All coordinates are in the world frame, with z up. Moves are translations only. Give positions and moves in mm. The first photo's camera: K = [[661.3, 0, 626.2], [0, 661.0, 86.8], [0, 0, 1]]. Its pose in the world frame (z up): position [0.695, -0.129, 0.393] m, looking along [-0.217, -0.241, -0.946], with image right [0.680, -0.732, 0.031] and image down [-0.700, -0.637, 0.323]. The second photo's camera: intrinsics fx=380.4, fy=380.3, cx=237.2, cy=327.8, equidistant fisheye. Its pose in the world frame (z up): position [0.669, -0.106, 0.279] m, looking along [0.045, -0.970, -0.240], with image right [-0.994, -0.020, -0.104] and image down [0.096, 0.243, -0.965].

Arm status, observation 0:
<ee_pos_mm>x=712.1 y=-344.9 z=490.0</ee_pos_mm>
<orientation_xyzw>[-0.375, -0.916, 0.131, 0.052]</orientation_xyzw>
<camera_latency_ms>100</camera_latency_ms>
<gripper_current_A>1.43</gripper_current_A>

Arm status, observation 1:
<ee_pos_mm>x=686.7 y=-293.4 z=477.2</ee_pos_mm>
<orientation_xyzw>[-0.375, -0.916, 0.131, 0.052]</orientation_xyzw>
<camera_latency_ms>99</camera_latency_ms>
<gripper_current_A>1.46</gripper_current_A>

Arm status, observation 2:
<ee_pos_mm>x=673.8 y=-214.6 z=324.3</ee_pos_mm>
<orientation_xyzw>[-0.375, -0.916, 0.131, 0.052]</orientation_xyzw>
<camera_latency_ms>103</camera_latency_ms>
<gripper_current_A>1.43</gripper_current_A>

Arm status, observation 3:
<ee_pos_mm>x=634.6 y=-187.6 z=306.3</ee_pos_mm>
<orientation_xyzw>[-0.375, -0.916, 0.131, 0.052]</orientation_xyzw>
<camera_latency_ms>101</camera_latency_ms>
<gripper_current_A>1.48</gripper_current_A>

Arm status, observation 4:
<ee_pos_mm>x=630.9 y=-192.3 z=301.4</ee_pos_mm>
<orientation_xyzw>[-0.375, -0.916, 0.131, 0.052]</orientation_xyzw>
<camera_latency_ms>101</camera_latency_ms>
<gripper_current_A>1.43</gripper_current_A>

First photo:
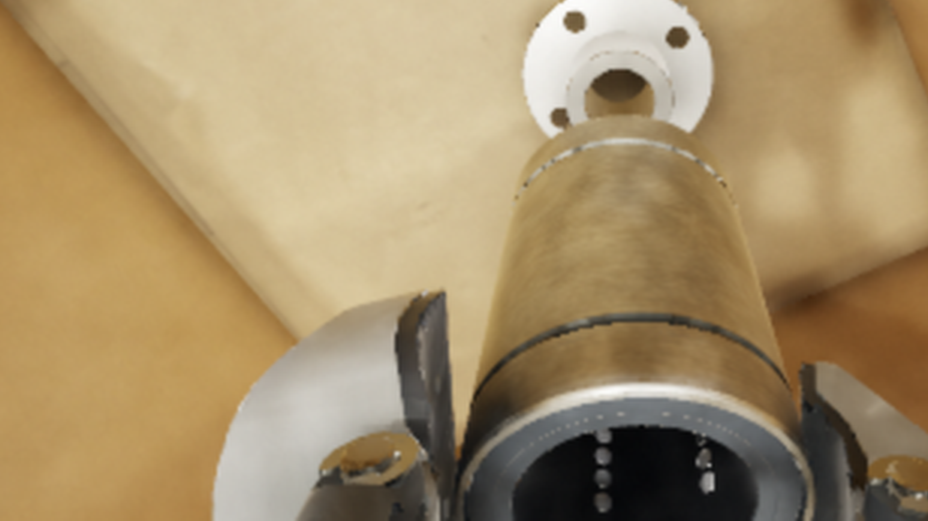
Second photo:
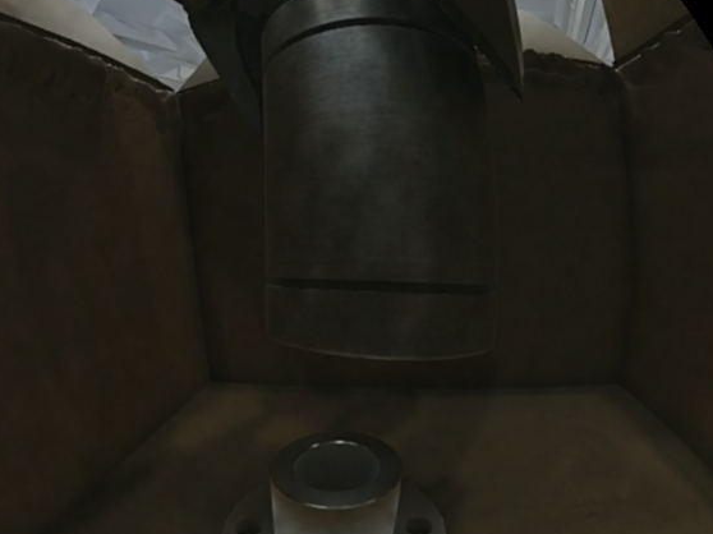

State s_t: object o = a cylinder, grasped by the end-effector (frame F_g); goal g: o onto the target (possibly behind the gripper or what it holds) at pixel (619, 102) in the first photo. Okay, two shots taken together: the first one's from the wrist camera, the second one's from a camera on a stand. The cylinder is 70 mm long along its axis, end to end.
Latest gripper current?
1.43 A
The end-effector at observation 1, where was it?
x=686.7 y=-293.4 z=477.2
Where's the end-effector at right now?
x=630.9 y=-192.3 z=301.4
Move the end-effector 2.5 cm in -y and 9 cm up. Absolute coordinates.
x=630.9 y=-217.3 z=391.4
